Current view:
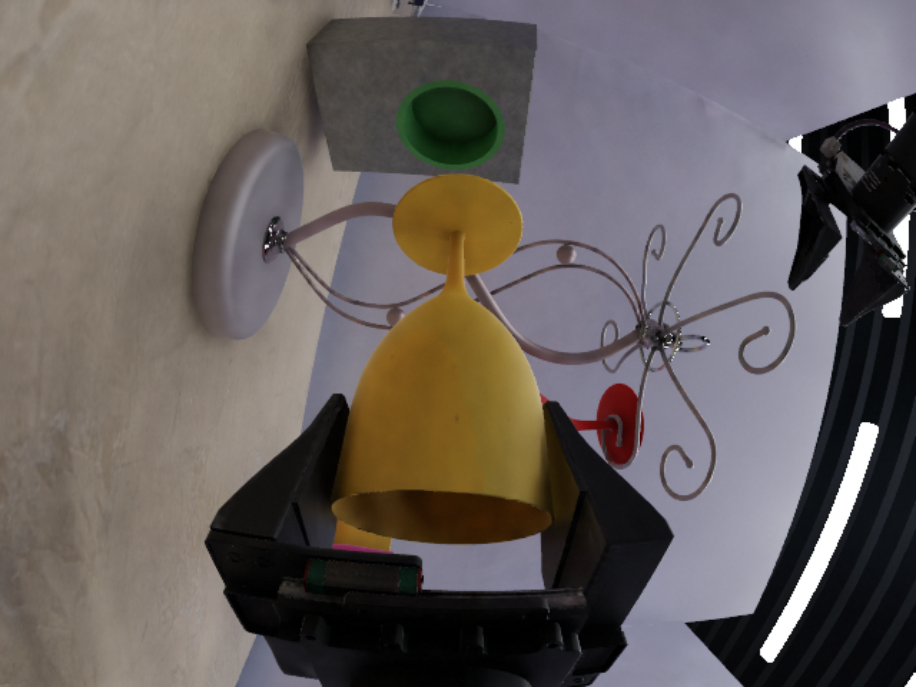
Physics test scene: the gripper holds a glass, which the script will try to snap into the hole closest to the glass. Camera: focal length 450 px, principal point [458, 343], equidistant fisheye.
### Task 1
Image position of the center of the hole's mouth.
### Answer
[449, 127]
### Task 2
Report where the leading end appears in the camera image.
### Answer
[457, 226]
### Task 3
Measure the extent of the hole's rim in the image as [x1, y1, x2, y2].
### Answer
[403, 86, 497, 164]
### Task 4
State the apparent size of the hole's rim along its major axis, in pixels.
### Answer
95 px
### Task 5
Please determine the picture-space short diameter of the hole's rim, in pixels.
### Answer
76 px
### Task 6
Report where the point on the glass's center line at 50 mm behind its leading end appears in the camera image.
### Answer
[453, 288]
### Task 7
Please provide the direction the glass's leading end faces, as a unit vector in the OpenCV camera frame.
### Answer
[0.04, -0.81, 0.59]
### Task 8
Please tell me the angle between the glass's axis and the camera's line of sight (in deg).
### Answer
39°
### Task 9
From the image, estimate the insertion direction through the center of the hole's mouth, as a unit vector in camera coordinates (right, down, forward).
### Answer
[0.13, -0.86, 0.49]
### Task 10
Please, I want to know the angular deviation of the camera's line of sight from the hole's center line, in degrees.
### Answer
34°
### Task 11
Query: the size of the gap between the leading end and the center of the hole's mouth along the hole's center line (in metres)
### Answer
0.1329 m
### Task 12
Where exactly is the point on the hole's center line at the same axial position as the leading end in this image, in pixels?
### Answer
[419, 243]
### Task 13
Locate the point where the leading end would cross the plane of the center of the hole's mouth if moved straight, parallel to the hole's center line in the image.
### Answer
[480, 112]
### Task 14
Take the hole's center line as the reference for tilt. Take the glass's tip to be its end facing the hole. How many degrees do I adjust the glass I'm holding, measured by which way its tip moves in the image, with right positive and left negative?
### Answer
4°
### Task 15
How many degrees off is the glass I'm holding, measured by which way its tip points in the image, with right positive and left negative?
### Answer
-4°
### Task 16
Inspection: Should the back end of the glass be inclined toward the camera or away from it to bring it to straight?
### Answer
The back end should be inclined 7° away from the camera.
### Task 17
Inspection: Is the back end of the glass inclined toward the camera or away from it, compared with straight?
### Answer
The back end is inclined 7° toward the camera.
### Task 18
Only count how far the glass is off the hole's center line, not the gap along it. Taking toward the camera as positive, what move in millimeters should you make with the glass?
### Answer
-21.7 mm
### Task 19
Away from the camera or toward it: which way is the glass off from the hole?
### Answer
toward
